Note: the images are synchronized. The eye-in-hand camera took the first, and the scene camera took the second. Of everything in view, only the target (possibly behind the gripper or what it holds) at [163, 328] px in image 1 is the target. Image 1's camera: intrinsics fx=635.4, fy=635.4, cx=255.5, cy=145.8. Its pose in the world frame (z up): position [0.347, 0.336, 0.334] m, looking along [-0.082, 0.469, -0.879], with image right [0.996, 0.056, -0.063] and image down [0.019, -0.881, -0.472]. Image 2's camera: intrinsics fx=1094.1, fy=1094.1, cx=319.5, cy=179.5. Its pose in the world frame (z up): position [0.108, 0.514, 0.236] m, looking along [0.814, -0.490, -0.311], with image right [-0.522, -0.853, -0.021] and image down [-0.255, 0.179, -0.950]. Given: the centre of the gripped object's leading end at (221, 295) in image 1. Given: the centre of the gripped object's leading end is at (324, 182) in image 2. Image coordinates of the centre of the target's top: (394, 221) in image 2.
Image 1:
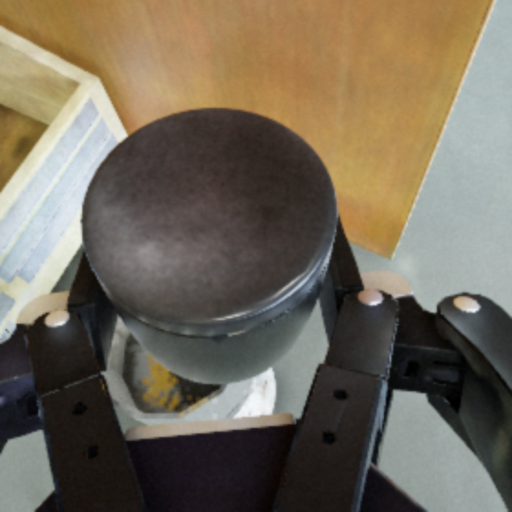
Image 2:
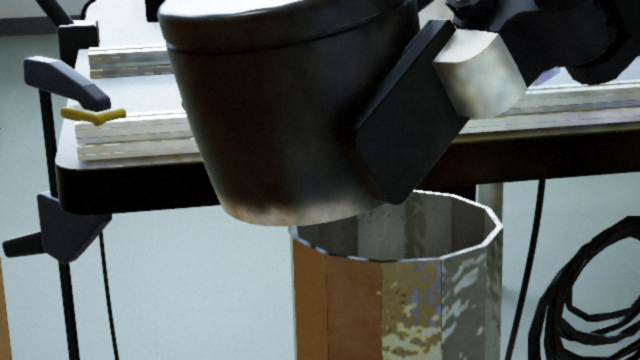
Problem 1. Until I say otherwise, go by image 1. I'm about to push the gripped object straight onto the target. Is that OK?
No. Tilt the gripped object's top 3° left and 10° down in the image, pivoting on its bottom. Move the gripped object 17.7 mm left and 7.7 mm down in the image. Then push it straight on.
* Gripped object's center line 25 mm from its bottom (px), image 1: (215, 253)
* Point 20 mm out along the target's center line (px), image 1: (149, 312)
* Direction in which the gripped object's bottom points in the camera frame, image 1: [0.02, 0.62, 0.78]
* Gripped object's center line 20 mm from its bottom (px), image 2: (308, 105)
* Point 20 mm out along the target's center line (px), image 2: (394, 139)
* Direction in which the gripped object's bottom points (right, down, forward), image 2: [0.19, 0.91, 0.37]
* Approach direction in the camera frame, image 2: [0.02, 0.95, 0.31]
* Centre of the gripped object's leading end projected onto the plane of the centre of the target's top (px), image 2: (324, 208)
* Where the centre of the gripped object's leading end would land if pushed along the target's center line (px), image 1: (223, 301)
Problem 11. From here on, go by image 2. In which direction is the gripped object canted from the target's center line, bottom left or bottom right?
Right
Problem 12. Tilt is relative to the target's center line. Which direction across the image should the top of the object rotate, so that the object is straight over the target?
Right
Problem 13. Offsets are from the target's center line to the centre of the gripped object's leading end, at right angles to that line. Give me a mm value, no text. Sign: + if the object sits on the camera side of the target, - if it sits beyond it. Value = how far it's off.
-9.6
